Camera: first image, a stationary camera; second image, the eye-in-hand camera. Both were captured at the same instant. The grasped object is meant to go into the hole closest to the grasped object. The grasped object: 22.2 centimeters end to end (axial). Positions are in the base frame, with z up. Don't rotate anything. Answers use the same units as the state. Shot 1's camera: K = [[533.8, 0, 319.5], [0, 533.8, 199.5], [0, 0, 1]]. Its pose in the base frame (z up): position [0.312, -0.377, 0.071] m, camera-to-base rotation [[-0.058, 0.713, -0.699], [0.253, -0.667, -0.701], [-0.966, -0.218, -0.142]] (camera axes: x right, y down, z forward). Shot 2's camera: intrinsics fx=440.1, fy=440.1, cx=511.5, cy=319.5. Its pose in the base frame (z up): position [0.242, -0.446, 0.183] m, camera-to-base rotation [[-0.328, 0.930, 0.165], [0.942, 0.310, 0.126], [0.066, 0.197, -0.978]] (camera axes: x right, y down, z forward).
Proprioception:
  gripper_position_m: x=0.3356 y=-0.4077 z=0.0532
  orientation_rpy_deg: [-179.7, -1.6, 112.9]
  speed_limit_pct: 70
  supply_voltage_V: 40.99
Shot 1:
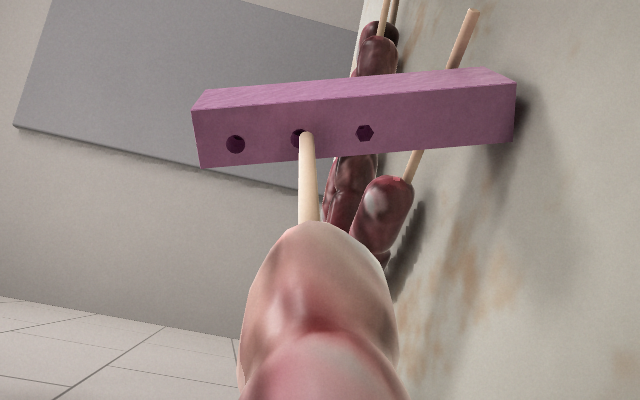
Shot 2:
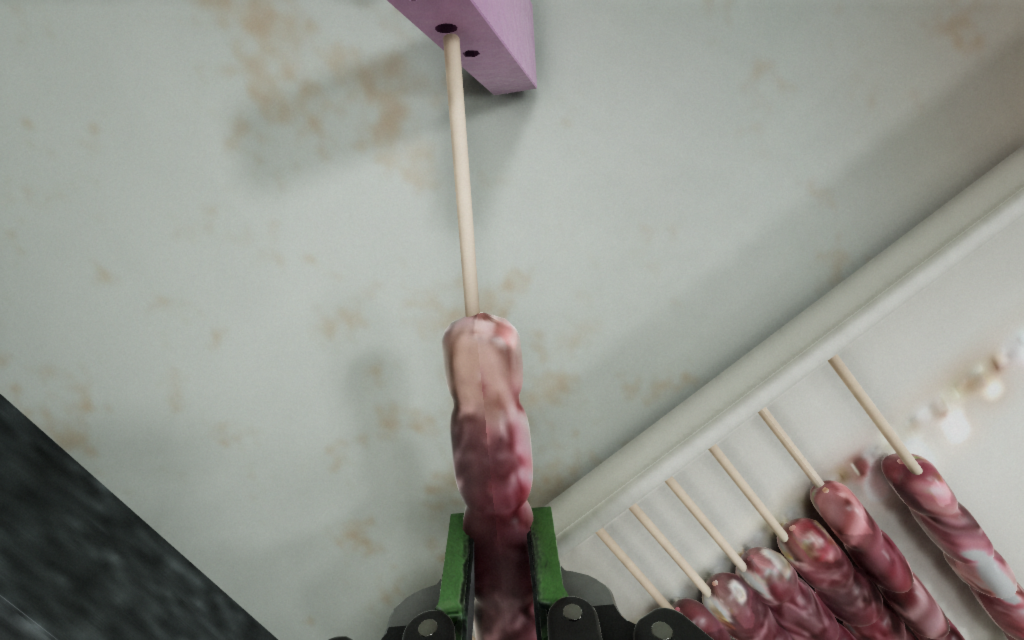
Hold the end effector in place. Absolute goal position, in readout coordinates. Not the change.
x=0.3356 y=-0.4077 z=0.0532
